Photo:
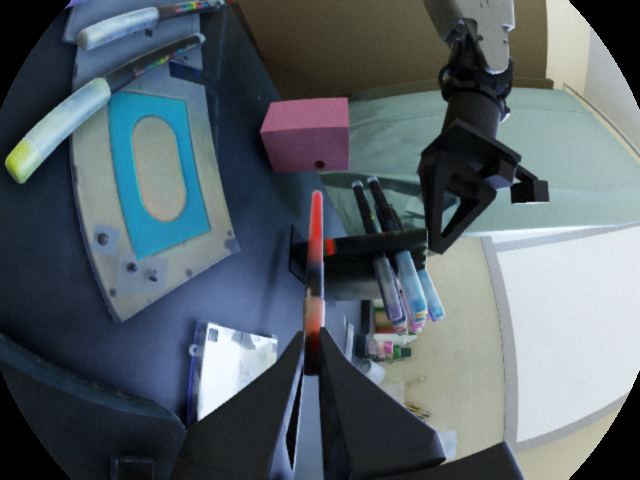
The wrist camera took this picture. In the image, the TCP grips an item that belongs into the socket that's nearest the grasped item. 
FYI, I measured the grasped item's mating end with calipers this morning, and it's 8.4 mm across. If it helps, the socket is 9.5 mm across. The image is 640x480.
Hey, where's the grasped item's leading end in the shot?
[317, 192]

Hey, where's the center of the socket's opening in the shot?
[319, 164]

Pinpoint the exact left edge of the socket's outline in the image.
[314, 164]

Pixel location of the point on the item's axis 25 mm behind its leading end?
[316, 215]

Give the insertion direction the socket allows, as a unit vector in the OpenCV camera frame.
[0.05, -0.90, 0.44]

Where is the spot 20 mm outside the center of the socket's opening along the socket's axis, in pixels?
[318, 182]

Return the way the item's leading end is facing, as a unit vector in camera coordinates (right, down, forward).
[0.01, -0.76, 0.65]

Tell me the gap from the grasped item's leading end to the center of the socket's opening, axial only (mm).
32.5

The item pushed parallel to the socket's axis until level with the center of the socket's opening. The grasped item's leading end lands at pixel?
[319, 163]

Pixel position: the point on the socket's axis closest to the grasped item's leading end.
[317, 194]

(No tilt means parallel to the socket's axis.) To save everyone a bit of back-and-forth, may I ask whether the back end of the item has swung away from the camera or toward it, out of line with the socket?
Toward

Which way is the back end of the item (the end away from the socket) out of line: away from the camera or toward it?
Toward it

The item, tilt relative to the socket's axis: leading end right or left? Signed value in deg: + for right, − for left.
-1

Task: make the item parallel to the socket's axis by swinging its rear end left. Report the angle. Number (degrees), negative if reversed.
1
